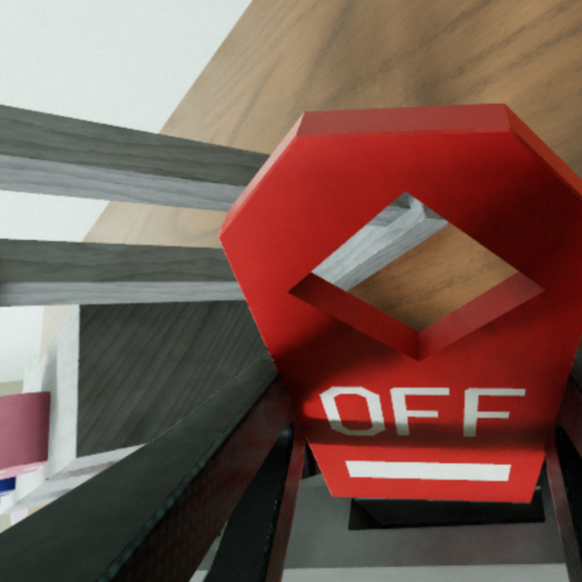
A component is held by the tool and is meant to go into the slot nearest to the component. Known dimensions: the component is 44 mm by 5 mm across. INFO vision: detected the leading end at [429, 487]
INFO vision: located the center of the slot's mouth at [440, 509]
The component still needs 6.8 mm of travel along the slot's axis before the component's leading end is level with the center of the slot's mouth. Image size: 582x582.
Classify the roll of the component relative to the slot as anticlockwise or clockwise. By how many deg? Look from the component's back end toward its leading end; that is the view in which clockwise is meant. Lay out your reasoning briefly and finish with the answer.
Across its leading end, its midline runs from [333, 484] to [529, 490]
Matched to the slot, that would run from [333, 483] to [529, 491]
So it's rolled about 1° anticlockwise
Answer: 1° anticlockwise

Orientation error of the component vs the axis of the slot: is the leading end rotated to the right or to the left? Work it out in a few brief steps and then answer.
Leading end at [429, 487]
50 mm back along its center line: [420, 368]
If it were straight, that would be at [336, 371]
The difference has a component of 81.8 px to the right
At about 5.93 px/mm, that's 81.8 / 5.93 = 13.8 mm
Its back end leans asin(13.8 / 50) = 16° that way, so its leading end points to the left
Answer: left

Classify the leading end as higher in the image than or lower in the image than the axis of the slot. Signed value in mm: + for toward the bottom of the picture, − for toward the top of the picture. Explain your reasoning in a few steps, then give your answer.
Leading end at [429, 487], slot at [440, 509]
Gap along the axis ≈ 6.8 mm
Pushed straight in, it lands at [438, 498]
Its miss has a component of 11.0 px toward the top of the picture
Scale that way ≈ 4.84 px/mm
Offset = 11.0 / 4.84 = 2.3 mm
Answer: -2.3
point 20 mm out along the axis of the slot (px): [412, 474]
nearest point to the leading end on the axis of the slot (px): [431, 498]
